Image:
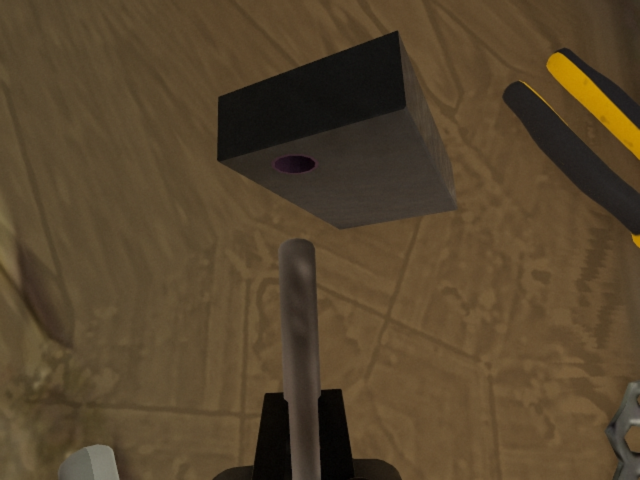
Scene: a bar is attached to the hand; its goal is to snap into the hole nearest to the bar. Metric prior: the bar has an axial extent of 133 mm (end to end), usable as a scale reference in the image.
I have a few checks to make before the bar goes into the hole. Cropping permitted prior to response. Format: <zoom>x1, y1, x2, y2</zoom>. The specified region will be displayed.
<zoom>210, 100, 550, 440</zoom>
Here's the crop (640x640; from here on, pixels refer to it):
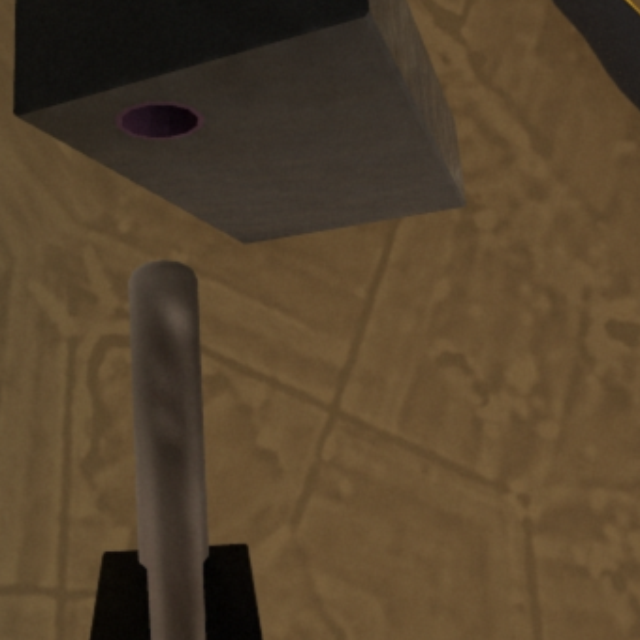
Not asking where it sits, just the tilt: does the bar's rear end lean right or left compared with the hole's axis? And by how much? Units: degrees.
1 degree right
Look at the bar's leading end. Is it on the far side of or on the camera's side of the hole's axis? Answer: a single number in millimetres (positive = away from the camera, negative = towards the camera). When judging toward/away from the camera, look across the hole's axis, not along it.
-2
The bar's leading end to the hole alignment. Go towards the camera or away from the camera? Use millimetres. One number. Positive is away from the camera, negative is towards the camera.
2
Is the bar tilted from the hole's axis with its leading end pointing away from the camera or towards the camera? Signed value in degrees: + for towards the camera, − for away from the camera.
12
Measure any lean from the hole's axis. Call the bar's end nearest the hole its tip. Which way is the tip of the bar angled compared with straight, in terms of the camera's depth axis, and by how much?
Toward the camera, 12°
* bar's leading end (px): (161, 259)
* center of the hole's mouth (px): (159, 121)
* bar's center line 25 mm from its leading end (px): (168, 404)
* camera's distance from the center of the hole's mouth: 14.1 cm
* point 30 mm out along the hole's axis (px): (165, 279)
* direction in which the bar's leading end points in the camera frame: [-0.05, -1.00, 0.03]
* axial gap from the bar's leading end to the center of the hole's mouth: 27 mm
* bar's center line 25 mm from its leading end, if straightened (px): (166, 406)
